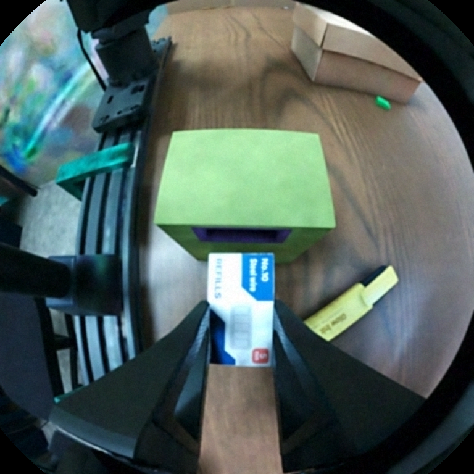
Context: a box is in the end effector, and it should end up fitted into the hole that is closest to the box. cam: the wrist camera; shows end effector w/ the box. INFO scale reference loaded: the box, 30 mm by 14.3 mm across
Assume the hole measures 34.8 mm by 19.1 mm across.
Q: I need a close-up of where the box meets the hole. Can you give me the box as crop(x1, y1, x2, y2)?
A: crop(160, 190, 360, 390)
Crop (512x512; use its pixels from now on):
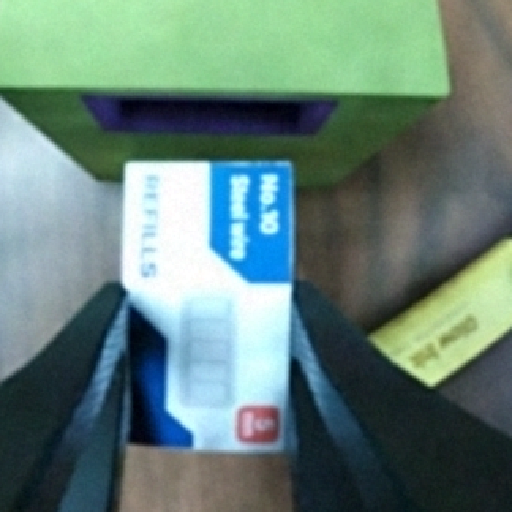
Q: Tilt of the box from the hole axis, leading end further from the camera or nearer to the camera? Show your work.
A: If it were straight, the box would be seen about 79° from end-on
It's seen about 82° from end-on
Its tail end leans 82 - 79 = 3° further from the camera, so its leading end points nearer to the camera
Final answer: Nearer
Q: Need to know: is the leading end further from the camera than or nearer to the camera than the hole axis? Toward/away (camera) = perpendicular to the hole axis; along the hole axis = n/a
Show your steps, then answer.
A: Leading end at [210, 167], hole at [209, 117]
Gap along the axis ≈ 6.2 mm
Pushed straight in, it lands at [211, 136]
Its miss has a component of 18.8 px further from the camera
Scale that way ≈ 1.47 px/mm
Offset = 18.8 / 1.47 = 12.8 mm
Final answer: Further
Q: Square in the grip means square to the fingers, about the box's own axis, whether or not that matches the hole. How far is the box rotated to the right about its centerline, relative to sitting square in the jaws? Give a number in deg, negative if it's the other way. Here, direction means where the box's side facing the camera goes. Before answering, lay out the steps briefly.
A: Across its leading end, its midline runs from [134, 167] to [289, 167]
Square in the fingers, that would run from [132, 166] to [288, 168]
So it's rolled about 7° to the left
Final answer: -7
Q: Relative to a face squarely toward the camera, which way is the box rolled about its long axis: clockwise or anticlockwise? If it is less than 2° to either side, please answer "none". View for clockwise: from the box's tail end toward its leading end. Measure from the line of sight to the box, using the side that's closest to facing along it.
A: Anticlockwise
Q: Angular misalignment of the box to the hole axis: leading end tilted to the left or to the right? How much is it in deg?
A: 1° left
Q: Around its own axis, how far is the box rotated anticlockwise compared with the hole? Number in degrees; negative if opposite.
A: +5
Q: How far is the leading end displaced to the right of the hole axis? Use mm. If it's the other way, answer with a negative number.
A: +0.5
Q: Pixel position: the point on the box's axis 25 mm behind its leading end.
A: [209, 298]
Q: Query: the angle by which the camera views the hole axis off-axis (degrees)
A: 73
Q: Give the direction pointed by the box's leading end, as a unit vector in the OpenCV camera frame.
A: [0.02, -0.97, 0.23]
